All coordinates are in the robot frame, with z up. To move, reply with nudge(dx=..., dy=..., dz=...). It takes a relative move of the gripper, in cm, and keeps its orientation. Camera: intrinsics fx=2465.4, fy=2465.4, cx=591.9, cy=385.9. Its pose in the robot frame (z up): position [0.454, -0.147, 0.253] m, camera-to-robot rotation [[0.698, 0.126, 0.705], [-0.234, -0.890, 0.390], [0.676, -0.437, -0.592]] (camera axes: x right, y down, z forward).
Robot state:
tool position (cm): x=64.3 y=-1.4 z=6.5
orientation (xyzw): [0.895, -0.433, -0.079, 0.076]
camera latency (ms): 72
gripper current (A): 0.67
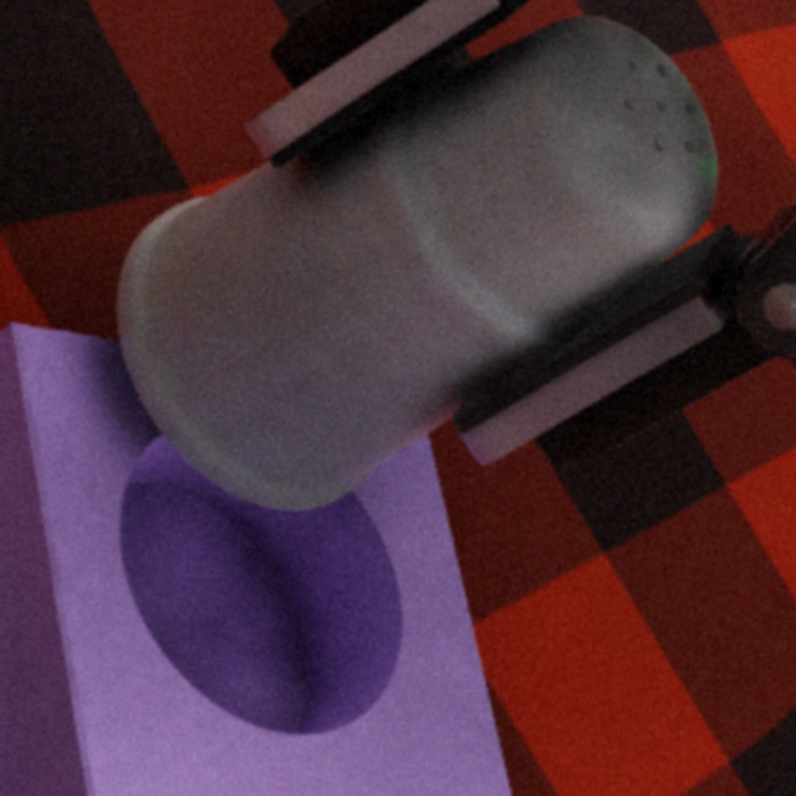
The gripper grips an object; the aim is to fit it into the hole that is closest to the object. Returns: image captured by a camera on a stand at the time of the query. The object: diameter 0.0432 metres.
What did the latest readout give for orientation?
[0.895, -0.433, -0.079, 0.076]
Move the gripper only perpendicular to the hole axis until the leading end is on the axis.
nudge(dx=0.1, dy=-2.7, dz=0.0)
